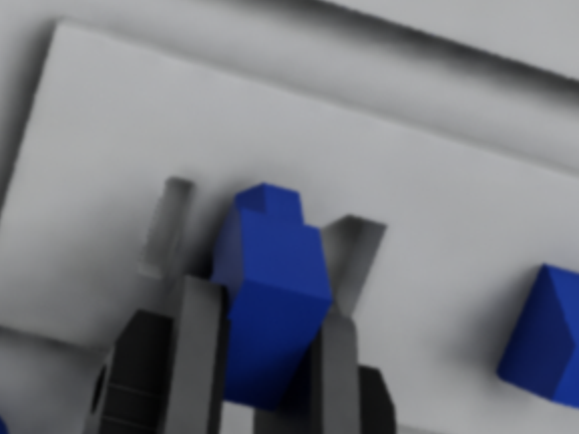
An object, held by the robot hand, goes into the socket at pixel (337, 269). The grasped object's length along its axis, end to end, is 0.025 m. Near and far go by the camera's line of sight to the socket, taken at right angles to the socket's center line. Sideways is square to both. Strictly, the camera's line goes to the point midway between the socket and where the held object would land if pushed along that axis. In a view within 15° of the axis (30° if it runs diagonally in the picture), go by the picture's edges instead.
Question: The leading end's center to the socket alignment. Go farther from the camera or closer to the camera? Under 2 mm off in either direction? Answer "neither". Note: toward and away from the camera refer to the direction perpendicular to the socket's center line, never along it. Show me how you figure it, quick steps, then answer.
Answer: Leading end at (252, 229), socket at (337, 269)
Gap along the axis ≈ 2.6 mm
Pushed straight in, it lands at (250, 222)
Its miss has a component of 73.8 px closer to the camera
Scale that way ≈ 5.7 px/mm
Offset = 73.8 / 5.7 = 12.9 mm
Answer: Farther
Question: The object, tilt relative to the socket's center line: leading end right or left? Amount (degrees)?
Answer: Right, 8°
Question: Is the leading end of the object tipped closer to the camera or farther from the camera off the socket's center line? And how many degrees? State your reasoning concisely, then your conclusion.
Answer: Leading end at (252, 229)
20 mm back along its center line: (259, 320)
If it were straight, that would be at (269, 291)
The difference has a component of 25.7 px farther from the camera
At about 6.64 px/mm, that's 25.7 / 6.64 = 3.9 mm
Its back end leans asin(3.9 / 20) = 11° that way, so its leading end points closer to the camera
Answer: Closer, 11°
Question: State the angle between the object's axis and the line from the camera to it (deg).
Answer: 38°
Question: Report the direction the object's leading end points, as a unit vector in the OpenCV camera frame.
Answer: [-0.01, -0.45, 0.89]
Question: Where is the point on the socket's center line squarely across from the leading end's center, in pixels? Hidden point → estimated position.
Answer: (341, 276)
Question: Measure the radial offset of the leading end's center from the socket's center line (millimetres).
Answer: 16.7 mm
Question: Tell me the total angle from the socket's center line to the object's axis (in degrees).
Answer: 14°
